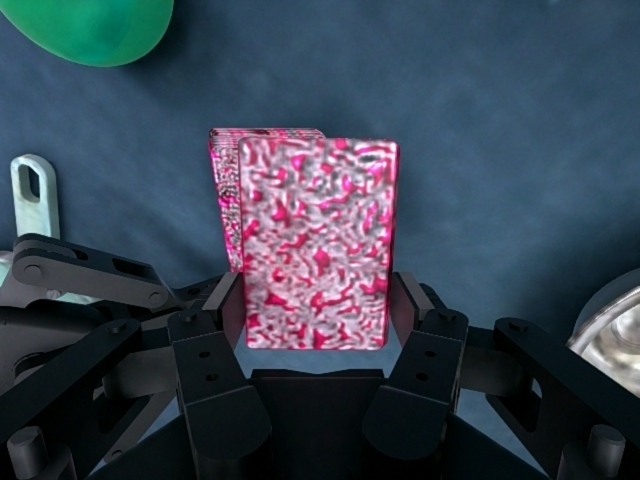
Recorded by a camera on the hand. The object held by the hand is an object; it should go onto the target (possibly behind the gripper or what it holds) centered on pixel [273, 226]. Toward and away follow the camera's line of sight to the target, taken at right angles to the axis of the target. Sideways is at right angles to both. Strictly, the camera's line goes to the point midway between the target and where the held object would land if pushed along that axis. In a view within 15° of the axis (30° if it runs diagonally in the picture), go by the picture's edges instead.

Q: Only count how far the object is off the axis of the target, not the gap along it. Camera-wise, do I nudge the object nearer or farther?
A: farther

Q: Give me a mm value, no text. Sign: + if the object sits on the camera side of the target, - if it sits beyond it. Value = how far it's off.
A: 25

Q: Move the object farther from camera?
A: Yes

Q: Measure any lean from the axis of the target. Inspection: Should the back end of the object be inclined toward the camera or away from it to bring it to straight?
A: The back end should be inclined 15° away from the camera.

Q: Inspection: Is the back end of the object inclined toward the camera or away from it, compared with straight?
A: The back end is inclined 15° toward the camera.

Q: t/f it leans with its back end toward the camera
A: true

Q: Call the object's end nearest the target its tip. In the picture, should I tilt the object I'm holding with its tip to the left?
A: No

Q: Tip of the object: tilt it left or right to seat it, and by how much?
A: Right by 3°

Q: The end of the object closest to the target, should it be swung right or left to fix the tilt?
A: It should be swung right.

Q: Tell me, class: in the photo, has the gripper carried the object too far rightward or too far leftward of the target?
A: It has carried it too far rightward.

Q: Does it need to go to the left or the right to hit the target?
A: left
